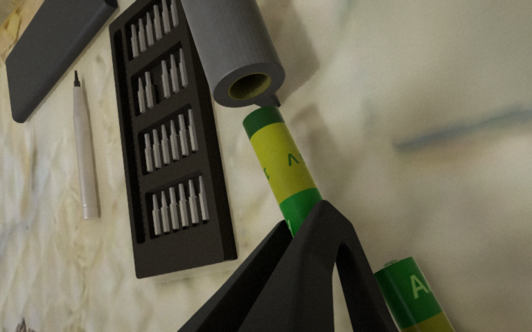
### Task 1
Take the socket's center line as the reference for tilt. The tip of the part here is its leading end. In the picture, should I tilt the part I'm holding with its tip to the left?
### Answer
No
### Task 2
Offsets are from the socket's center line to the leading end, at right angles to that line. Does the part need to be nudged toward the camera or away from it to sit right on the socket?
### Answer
Toward it
